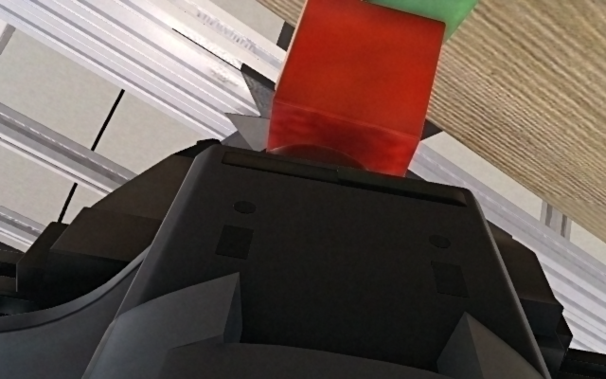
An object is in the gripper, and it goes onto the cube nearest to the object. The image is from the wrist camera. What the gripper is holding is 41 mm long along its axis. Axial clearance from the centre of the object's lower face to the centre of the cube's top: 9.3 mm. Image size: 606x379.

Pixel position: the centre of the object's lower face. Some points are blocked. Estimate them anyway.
x=310, y=195

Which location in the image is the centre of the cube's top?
x=335, y=159

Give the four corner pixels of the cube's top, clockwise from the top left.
x=270, y=98, x=424, y=143, x=390, y=209, x=262, y=172

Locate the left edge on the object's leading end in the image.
x=238, y=179

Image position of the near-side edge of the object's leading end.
x=323, y=141

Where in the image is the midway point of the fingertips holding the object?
x=307, y=215

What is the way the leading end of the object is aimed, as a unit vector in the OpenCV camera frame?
[0.12, -0.70, 0.70]

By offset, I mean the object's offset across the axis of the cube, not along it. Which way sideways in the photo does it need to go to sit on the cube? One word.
right

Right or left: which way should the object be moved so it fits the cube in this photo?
right

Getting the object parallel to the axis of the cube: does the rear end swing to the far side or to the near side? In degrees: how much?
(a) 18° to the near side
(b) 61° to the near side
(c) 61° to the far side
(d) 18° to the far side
d

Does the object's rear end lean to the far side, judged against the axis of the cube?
no

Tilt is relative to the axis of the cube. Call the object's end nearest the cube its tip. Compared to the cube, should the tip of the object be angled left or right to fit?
Right.

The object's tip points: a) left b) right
a

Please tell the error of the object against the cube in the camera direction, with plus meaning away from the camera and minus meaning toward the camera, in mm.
+0.7 mm

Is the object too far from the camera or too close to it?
Too far from the camera, by 0.7 mm.
